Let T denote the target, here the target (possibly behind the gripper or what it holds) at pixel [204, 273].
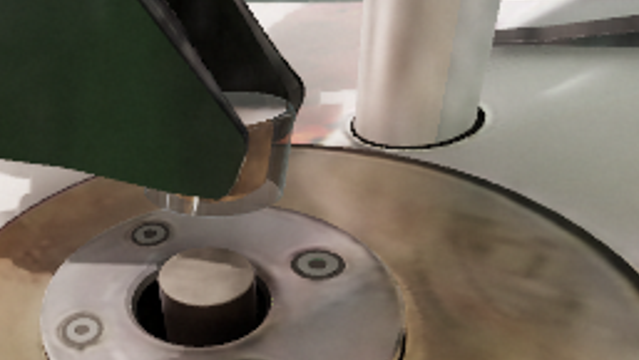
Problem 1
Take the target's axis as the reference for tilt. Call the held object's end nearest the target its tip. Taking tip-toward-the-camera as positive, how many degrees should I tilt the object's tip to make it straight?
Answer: -11.7 degrees

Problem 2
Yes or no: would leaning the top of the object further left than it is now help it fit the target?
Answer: yes

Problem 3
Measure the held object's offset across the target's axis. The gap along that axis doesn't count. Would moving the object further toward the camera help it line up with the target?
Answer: Yes

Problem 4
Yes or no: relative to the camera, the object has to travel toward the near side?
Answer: Yes

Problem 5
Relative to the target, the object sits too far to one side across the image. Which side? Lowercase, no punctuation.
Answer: right

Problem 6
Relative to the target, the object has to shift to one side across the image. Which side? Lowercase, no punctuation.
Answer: left

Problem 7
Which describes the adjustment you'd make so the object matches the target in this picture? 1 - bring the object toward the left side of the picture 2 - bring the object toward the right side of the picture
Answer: 1
